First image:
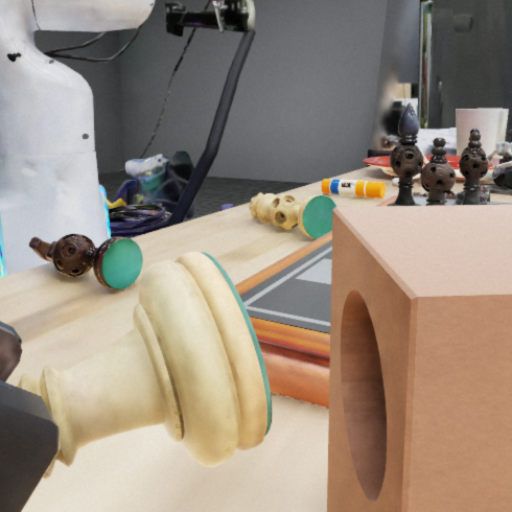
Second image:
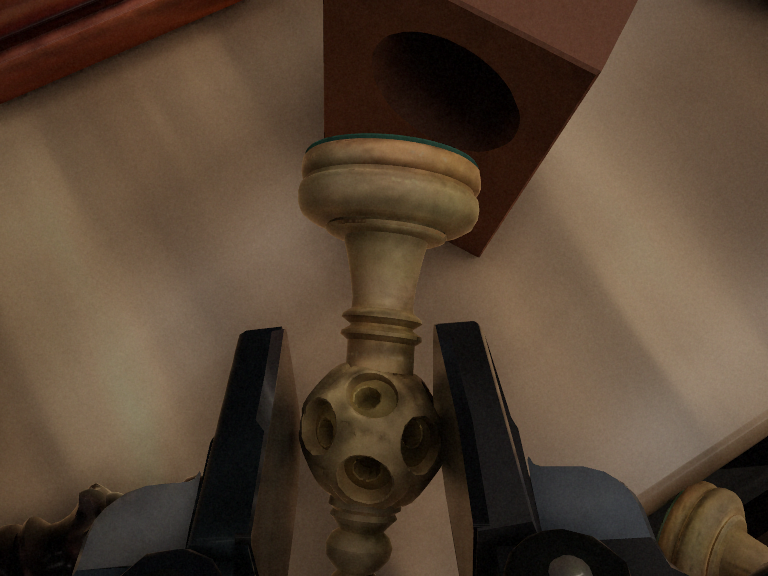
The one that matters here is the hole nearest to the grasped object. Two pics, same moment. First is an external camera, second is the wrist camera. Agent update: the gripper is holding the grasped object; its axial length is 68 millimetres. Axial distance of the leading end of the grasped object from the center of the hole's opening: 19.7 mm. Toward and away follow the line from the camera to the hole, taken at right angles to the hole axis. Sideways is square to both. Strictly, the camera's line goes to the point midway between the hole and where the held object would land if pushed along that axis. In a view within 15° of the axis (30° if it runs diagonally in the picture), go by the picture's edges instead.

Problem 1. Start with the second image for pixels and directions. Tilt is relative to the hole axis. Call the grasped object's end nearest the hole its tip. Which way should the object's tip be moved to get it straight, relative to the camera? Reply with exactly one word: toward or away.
away

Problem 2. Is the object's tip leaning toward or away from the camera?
It's leaning toward the camera.

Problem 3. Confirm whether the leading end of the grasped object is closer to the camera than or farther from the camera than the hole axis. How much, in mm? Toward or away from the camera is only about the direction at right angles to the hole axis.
closer, 8.0 mm

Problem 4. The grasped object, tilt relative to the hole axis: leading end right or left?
left

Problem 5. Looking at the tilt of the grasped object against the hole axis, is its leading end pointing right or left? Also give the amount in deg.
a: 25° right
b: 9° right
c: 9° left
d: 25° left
d
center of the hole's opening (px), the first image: (358, 387)
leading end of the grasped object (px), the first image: (230, 341)
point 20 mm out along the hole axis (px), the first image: (229, 393)
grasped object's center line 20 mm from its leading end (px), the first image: (93, 398)
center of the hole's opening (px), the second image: (442, 96)
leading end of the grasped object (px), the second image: (391, 162)
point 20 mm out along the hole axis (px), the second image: (388, 187)
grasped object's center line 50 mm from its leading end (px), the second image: (364, 491)
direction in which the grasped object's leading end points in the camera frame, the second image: [0.08, -0.99, 0.12]
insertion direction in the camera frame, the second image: [0.47, -0.84, 0.28]
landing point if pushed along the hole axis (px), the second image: (448, 68)
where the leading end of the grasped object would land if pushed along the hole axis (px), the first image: (359, 337)

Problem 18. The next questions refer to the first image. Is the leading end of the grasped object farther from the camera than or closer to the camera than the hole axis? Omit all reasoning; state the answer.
closer

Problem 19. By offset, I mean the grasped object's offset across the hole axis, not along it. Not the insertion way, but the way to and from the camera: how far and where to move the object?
3.7 mm farther from the camera

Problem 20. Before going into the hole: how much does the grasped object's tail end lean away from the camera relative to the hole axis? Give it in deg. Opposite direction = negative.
-17

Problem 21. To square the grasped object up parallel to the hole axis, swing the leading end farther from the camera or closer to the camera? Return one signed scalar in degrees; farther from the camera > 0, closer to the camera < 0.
-17
